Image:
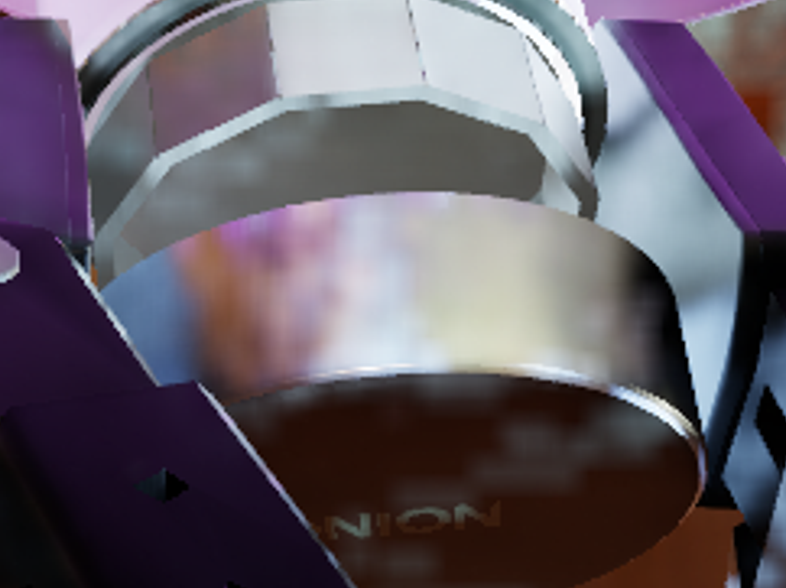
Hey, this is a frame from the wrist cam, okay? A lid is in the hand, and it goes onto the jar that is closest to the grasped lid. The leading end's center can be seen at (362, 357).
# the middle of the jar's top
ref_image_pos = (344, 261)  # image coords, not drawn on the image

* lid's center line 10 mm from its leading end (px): (377, 484)
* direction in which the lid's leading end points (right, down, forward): [-0.02, -0.86, 0.50]
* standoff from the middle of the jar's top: 9 mm
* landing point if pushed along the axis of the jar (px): (345, 258)
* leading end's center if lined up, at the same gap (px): (361, 359)
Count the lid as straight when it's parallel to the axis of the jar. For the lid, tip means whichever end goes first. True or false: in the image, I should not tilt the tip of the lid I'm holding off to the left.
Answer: False
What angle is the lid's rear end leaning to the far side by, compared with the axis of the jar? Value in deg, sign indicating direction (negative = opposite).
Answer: +7
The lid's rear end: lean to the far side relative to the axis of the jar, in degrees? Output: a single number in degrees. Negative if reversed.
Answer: +7
